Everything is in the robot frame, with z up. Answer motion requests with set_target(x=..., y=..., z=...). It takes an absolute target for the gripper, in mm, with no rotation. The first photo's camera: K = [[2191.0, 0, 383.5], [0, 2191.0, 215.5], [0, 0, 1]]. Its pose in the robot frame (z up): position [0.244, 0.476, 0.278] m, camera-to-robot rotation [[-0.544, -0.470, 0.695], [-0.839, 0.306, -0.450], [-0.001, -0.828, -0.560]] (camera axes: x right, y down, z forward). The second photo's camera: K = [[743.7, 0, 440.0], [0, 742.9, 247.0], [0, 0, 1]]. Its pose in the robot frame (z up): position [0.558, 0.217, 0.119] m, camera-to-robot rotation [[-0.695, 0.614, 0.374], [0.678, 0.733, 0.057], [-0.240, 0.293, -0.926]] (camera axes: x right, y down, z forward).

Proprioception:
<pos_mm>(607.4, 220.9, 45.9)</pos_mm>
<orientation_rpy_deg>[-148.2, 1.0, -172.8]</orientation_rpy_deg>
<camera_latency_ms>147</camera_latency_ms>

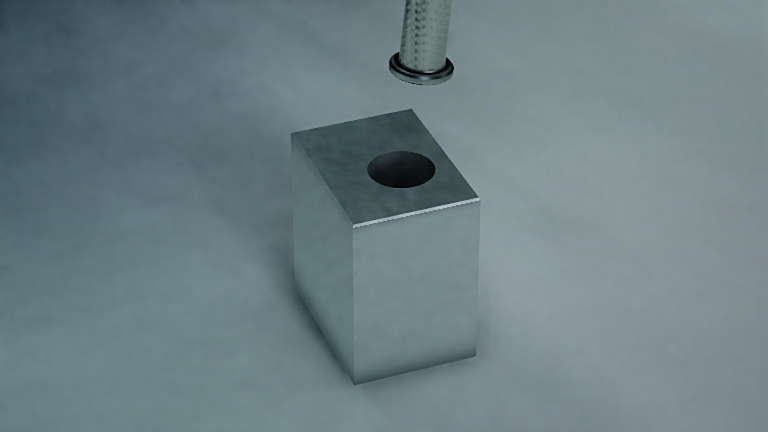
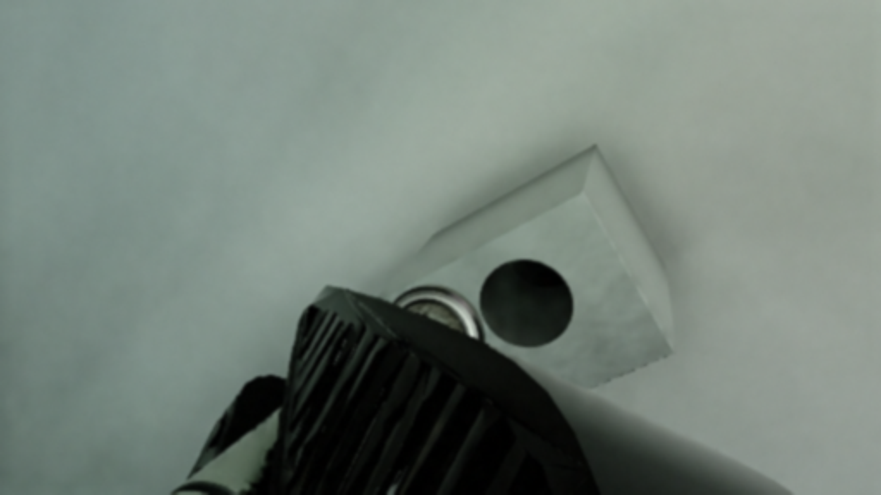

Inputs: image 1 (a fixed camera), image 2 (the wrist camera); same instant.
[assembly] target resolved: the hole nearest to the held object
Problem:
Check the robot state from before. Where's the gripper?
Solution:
(607.4, 220.9, 45.9)
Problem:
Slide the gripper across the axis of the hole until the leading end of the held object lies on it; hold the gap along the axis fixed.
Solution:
set_target(x=601.7, y=229.9, z=45.9)
